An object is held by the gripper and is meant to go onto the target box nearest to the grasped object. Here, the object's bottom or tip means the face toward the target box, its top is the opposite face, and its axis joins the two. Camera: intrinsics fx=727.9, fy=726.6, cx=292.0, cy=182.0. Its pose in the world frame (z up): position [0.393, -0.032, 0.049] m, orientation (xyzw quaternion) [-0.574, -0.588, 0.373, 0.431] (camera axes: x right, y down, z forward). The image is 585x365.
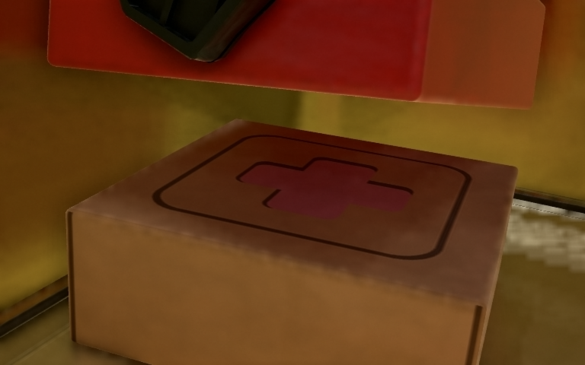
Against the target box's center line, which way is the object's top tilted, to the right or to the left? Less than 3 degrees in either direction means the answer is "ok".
ok
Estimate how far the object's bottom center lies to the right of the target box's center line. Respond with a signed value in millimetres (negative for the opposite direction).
0.8
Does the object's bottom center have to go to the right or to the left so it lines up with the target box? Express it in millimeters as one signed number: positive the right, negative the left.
-0.8
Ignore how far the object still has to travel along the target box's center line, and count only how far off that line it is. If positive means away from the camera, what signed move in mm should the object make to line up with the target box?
-12.9 mm
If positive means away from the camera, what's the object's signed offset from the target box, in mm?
+12.9 mm
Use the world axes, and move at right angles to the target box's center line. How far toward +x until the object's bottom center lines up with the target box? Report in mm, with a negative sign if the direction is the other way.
12.7
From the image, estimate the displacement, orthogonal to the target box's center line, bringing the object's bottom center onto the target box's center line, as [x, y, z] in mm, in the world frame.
[12.7, -2.2, 0.0]
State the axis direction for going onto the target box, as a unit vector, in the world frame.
[0.00, 0.00, -1.00]
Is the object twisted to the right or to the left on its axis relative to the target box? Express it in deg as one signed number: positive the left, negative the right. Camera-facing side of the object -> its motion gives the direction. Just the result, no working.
7
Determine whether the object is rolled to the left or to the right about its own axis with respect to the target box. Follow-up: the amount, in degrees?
7 degrees left
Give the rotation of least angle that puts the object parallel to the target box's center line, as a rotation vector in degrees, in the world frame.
[1, 13, 0]
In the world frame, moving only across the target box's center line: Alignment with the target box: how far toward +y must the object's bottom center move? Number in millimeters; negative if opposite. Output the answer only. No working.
-2.2
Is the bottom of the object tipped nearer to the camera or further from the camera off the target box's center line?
nearer
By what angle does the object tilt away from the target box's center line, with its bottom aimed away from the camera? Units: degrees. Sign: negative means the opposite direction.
-13
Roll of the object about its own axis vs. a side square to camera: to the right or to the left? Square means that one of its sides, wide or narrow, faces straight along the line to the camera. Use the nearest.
left
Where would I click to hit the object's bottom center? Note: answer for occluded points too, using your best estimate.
x=338, y=92
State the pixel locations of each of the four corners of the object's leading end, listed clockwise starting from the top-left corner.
x=42, y=65, x=303, y=87, x=532, y=110, x=417, y=102
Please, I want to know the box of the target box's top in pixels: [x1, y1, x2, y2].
[59, 114, 521, 309]
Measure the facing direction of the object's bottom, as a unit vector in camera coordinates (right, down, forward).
[-0.09, 0.99, 0.13]
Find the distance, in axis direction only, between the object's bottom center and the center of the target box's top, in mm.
12.4
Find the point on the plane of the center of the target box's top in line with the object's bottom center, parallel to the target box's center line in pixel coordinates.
x=331, y=159
